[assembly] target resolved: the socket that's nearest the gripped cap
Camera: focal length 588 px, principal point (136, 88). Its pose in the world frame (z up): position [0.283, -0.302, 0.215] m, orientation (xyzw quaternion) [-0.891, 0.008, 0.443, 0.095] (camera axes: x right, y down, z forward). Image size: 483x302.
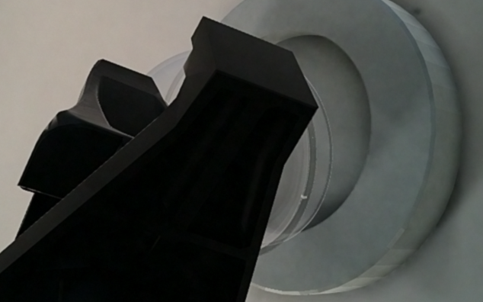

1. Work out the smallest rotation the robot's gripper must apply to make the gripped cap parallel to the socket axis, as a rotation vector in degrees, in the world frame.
[-6, 1, 0]
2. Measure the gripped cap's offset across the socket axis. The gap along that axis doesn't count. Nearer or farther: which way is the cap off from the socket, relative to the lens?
Farther
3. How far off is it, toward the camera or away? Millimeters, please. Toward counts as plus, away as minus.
-7.1 mm
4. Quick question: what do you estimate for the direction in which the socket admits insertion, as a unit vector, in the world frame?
[0.00, 0.00, -1.00]
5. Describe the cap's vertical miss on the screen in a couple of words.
Too far down
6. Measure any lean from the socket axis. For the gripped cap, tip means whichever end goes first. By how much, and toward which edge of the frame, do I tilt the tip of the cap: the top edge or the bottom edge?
6° toward the bottom edge
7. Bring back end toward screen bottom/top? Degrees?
Toward screen top, 6°
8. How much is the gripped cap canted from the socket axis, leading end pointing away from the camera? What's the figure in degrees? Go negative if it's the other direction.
+1
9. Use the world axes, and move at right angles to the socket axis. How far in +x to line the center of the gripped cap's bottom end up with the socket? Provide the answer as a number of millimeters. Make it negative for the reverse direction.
+8.6
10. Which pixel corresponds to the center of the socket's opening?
(277, 129)
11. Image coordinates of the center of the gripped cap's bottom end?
(251, 148)
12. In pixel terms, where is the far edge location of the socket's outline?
(207, 118)
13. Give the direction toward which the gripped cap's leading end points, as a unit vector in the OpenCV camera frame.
[0.80, 0.05, 0.60]
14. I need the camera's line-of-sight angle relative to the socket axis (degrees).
40°
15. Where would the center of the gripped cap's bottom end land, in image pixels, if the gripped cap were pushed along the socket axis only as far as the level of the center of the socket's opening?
(260, 149)
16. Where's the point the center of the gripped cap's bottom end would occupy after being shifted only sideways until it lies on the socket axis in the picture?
(267, 127)
